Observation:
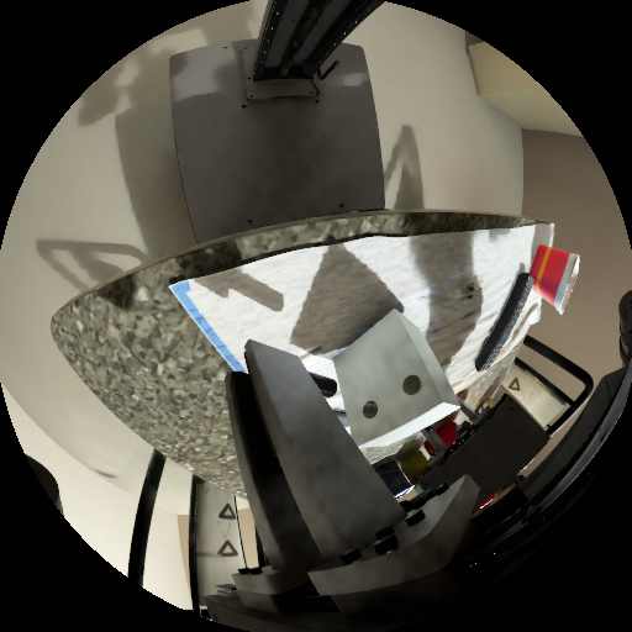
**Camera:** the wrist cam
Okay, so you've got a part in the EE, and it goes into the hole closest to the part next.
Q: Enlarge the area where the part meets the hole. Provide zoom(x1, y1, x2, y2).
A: zoom(280, 330, 410, 460)
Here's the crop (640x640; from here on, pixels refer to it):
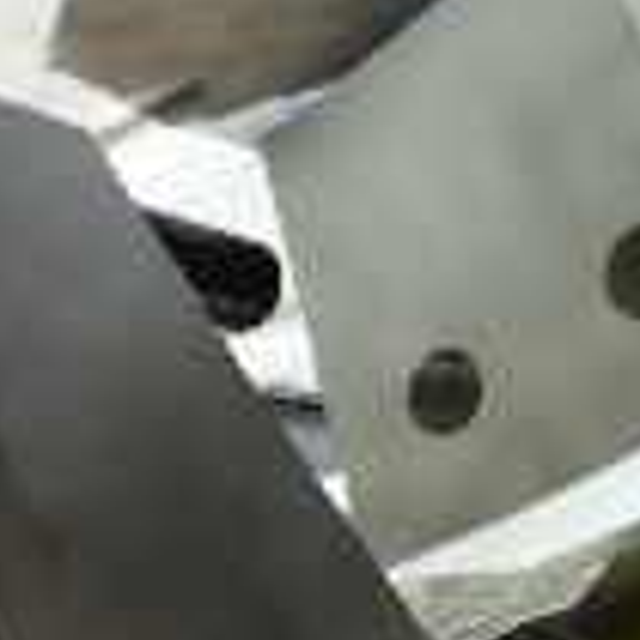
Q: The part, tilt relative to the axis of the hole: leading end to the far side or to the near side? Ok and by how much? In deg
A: 0.0°
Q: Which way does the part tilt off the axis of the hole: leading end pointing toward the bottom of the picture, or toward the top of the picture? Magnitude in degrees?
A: 0.5° down
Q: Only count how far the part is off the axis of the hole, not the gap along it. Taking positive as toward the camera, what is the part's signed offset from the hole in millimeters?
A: -4.4 mm
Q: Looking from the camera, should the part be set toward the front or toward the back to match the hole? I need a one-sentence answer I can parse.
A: It should be set toward the front.
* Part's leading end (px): [253, 288]
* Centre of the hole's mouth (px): [443, 392]
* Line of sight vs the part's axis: 47.5°
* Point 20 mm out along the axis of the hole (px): [337, 375]
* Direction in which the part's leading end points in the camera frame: [0.75, 0.40, 0.53]
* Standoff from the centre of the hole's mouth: 31.3 mm
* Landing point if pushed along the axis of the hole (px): [429, 330]
